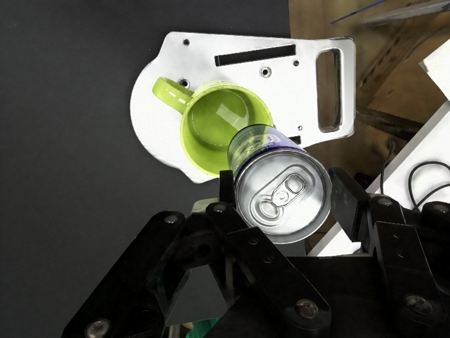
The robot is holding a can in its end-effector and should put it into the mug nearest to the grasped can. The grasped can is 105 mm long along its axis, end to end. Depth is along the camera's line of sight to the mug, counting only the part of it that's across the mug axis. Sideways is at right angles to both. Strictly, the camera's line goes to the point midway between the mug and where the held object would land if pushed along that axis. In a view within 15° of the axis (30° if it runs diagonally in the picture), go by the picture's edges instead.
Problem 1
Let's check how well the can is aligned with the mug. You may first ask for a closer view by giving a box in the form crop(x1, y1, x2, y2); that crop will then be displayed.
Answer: crop(80, 0, 350, 270)
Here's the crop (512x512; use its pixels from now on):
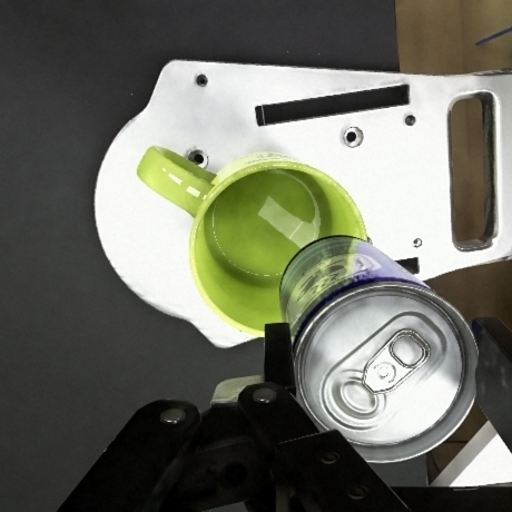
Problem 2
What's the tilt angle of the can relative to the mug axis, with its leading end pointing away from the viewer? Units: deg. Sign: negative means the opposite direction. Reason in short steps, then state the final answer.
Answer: Leading end at [337, 293]
50 mm back along its center line: [355, 323]
If it were straight, that would be at [362, 333]
The difference has a component of 11.4 px toward the viewer
At about 2.55 px/mm, that's 11.4 / 2.55 = 4.5 mm
Its back end leans asin(4.5 / 50) = 5° that way, so its leading end points away from the viewer
Answer: 5
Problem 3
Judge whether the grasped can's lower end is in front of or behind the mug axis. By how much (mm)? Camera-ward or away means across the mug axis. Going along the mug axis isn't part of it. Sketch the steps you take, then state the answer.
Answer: Leading end at [337, 293], mug at [279, 254]
Gap along the axis ≈ 27.5 mm
Pushed straight in, it lands at [327, 277]
Its miss has a component of 42.9 px away from the viewer
Scale that way ≈ 2.01 px/mm
Offset = 42.9 / 2.01 = 21.3 mm
Answer: 21.3 mm behind
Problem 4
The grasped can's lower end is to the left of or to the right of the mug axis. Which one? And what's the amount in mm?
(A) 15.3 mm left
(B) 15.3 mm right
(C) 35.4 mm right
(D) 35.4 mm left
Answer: B
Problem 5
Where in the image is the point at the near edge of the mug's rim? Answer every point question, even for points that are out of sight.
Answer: [238, 178]
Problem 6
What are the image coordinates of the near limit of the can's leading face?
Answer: [311, 241]
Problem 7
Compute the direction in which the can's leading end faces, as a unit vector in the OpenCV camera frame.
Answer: [-0.02, -0.26, 0.97]
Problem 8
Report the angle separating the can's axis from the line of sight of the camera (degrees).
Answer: 14
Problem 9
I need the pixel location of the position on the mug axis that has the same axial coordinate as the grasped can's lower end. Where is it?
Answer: [285, 268]
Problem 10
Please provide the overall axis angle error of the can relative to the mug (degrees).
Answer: 5
